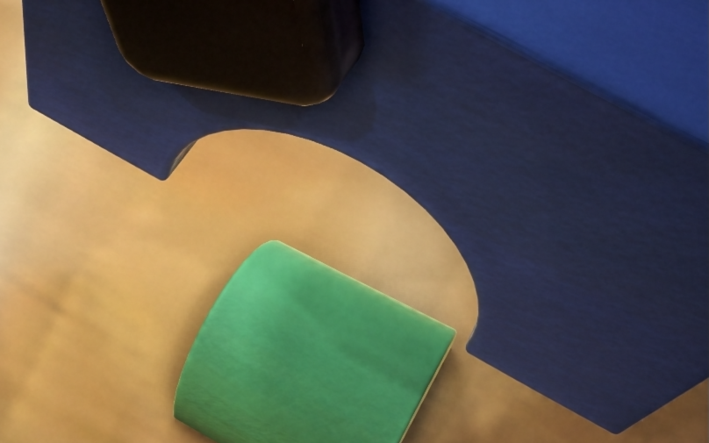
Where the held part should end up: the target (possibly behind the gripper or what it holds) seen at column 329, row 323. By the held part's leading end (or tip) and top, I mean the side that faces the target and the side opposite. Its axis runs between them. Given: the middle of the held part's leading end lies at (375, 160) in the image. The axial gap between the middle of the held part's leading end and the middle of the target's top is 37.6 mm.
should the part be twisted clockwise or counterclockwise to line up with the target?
clockwise
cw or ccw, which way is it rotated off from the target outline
ccw
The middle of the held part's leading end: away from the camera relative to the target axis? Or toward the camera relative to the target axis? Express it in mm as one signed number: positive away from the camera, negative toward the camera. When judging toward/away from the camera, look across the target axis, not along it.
1.5
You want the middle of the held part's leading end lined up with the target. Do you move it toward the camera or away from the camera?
toward
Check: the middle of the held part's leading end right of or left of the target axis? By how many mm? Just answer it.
1.1 mm right
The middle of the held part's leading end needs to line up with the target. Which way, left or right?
left
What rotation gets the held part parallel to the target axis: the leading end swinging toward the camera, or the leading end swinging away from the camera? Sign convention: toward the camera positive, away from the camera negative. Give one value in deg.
1
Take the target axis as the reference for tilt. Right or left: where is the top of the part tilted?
right
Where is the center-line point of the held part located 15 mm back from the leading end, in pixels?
(417, 75)
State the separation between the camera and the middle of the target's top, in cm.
13.7 cm
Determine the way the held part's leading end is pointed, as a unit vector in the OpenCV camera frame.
[-0.19, 0.49, 0.85]
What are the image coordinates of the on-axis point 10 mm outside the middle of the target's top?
(337, 289)
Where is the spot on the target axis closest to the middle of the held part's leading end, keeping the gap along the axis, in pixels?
(364, 167)
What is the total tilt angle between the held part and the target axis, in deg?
9
